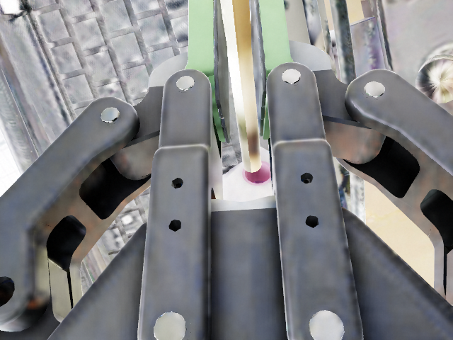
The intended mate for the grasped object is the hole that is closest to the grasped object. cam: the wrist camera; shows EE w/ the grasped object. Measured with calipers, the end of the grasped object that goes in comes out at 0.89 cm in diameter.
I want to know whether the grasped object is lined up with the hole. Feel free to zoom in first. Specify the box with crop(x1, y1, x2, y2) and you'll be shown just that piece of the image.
crop(190, 100, 300, 210)
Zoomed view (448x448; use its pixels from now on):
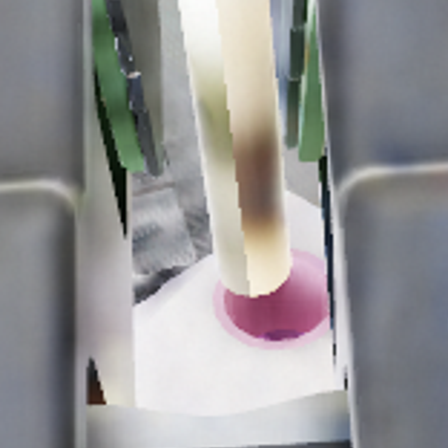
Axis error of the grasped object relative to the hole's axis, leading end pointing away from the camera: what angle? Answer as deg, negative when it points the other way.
4
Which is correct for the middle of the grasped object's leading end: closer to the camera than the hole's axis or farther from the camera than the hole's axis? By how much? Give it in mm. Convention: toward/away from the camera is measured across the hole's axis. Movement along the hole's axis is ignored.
0 mm
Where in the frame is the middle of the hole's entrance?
(277, 297)
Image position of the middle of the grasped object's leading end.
(254, 265)
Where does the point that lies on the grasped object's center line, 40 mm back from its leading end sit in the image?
(228, 26)
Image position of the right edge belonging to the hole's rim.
(332, 292)
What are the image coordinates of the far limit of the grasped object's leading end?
(251, 235)
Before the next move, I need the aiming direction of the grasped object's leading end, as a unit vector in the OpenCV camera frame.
[0.11, 0.58, 0.80]
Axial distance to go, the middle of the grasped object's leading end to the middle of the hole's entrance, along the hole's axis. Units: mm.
6 mm
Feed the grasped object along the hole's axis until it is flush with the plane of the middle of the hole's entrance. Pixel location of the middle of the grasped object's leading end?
(257, 298)
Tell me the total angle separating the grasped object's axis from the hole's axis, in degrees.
4 deg
